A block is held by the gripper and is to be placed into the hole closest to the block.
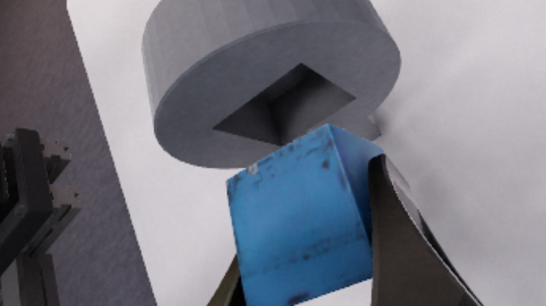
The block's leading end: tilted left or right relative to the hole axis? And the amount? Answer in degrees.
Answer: Right, 4°
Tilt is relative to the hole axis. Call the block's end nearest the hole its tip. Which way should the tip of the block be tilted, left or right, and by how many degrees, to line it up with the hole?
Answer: Left, 4 degrees
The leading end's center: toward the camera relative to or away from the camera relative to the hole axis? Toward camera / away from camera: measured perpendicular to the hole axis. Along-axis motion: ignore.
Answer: Toward
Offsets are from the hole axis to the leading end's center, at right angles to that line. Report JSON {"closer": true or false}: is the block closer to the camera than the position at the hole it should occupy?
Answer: {"closer": true}
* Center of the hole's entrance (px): (290, 112)
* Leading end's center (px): (309, 161)
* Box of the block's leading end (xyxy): [223, 120, 382, 189]
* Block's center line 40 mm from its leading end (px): (338, 259)
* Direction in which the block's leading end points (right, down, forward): [-0.30, -0.85, 0.44]
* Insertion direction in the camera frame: [-0.36, -0.82, 0.44]
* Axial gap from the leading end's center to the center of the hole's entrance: 30.2 mm
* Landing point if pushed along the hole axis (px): (287, 104)
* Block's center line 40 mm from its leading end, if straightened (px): (345, 256)
